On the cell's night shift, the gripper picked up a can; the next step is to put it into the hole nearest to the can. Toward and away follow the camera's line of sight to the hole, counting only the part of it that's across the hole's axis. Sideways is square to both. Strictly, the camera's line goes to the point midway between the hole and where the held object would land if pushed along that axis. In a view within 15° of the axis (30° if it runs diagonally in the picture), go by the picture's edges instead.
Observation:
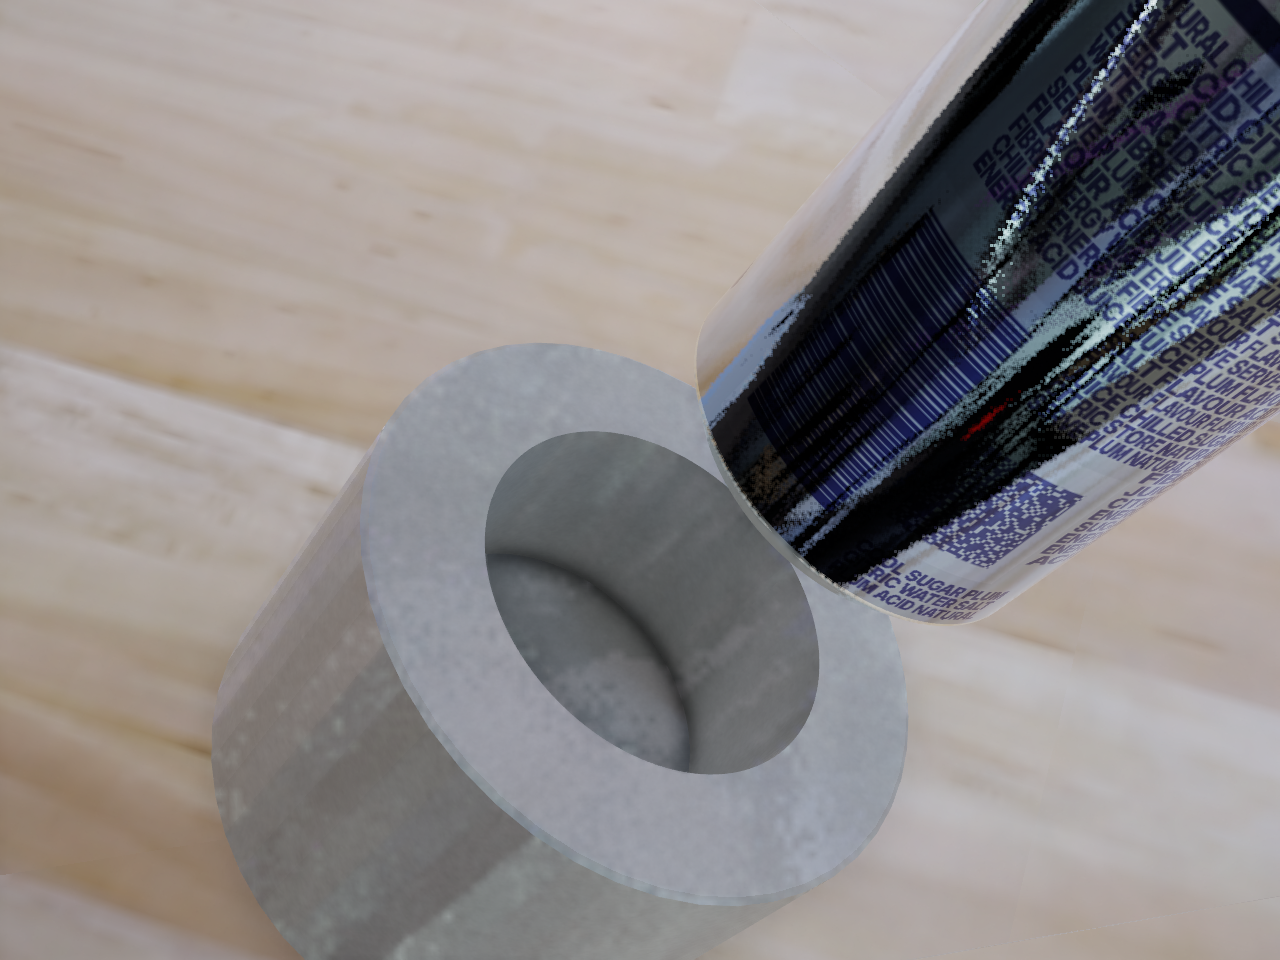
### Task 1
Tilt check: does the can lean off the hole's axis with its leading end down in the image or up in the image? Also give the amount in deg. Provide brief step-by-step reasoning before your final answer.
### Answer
Leading end at [841, 466]
50 mm back along its center line: [1128, 209]
If it were straight, that would be at [1128, 206]
The difference has a component of 2.2 px down in the image
At about 9.38 px/mm, that's 2.2 / 9.38 = 0.2 mm
Its back end leans asin(0.2 / 50) = 0° that way
Answer: 0°
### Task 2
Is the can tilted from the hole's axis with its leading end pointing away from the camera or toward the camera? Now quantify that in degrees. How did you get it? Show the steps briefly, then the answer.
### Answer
If it were straight, the can would be seen about 56° from end-on
It's seen about 55° from end-on
Its back end leans 56 - 55 = 1° toward the camera, so its leading end points away from the camera
Answer: 1° away
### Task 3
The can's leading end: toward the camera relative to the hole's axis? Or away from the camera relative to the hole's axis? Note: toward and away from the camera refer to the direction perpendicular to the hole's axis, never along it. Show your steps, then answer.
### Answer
Leading end at [841, 466], hole at [661, 591]
Gap along the axis ≈ 32.0 mm
Pushed straight in, it lands at [707, 588]
Its miss has a component of 35.8 px away from the camera
Scale that way ≈ 4.68 px/mm
Offset = 35.8 / 4.68 = 7.6 mm
Answer: Away
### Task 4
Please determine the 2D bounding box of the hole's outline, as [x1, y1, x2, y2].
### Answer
[484, 432, 818, 774]
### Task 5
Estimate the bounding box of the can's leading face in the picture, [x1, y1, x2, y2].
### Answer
[692, 326, 978, 622]
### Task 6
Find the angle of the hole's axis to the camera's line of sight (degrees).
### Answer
47
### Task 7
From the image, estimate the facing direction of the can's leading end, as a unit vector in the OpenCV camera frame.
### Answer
[-0.51, 0.54, 0.66]
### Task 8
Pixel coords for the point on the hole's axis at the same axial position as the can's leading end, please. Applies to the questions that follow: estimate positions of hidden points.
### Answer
[794, 465]
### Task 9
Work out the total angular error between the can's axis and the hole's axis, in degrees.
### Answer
1
